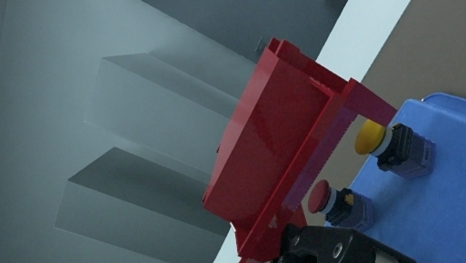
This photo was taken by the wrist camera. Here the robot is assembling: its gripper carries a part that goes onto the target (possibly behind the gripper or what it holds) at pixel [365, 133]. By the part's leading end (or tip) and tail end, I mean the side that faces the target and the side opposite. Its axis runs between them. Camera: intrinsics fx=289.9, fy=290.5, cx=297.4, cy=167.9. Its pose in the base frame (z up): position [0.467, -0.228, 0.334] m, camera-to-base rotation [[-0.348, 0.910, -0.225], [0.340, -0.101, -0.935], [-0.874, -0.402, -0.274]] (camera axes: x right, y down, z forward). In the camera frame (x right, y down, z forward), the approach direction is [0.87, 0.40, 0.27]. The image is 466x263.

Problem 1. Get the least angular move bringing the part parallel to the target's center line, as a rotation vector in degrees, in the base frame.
[3, 0, 0]

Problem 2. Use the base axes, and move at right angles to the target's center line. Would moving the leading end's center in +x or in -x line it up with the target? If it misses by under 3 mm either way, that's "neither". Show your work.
Move down in the image ≈ -28.4 mm, along [0.92, -0.39, 0.00]
Move away from the camera ≈ 13.7 mm, along [-0.39, -0.92, 0.00]
x: -28.4 × 0.92 + 13.7 × -0.39 = -31.5 mm
Answer: -x

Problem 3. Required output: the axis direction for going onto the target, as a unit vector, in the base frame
[0.00, 0.00, -1.00]

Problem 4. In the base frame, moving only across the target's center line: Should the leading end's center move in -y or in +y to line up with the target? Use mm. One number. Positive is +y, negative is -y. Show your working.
Move down in the image ≈ -28.4 mm, along [0.92, -0.39, 0.00]
Move away from the camera ≈ 13.7 mm, along [-0.39, -0.92, 0.00]
y: -28.4 × -0.39 + 13.7 × -0.92 = -1.5 mm
Answer: -1.5

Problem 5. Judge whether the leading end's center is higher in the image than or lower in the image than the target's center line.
Lower

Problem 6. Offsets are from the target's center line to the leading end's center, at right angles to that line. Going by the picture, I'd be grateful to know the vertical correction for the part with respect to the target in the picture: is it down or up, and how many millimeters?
Up, 28.4 mm

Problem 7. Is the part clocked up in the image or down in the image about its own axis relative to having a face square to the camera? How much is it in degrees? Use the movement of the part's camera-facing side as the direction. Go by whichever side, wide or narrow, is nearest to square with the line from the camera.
Down, 12 degrees

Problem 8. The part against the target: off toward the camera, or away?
toward the camera

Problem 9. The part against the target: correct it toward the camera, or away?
away

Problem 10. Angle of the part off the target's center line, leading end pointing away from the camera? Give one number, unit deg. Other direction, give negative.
3

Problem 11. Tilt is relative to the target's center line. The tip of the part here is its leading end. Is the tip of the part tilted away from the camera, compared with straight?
Yes

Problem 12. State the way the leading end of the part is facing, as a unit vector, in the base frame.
[-0.01, -0.05, -1.00]

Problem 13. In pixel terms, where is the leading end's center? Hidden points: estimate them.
(322, 147)

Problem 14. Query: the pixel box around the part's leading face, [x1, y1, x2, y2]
[283, 77, 398, 250]

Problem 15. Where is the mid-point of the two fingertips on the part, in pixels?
(293, 240)

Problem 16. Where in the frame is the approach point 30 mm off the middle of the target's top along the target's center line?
(338, 118)

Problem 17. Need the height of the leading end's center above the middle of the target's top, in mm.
35.5 mm

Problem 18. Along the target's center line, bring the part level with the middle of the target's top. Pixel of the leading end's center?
(356, 164)
